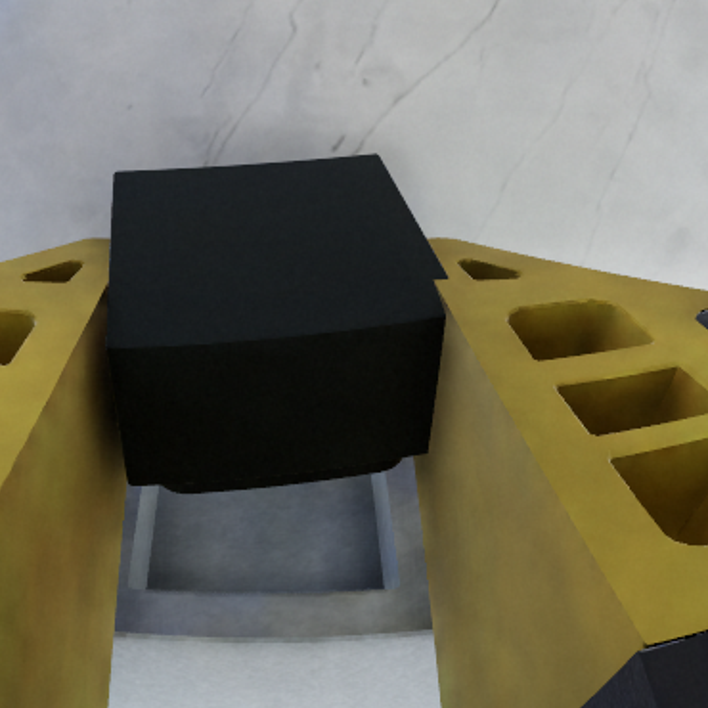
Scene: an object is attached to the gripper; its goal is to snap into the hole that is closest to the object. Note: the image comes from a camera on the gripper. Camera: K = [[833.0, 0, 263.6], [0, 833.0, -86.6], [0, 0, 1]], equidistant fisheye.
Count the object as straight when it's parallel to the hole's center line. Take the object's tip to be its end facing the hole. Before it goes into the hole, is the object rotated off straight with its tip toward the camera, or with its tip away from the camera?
It's rotated with its tip toward the camera.

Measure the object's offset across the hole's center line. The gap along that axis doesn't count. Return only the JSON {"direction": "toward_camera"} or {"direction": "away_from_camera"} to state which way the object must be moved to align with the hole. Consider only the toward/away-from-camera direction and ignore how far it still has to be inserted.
{"direction": "away_from_camera"}

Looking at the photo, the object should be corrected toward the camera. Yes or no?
No

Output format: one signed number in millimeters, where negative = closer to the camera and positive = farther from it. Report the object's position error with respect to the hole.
-1.9

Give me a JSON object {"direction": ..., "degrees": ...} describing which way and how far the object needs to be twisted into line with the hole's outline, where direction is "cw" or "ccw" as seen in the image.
{"direction": "cw", "degrees": 8.1}

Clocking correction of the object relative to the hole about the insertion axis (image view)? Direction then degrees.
CW 8.1 deg

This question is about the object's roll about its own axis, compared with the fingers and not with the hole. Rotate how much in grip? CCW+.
-7.9°

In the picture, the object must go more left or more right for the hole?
More left
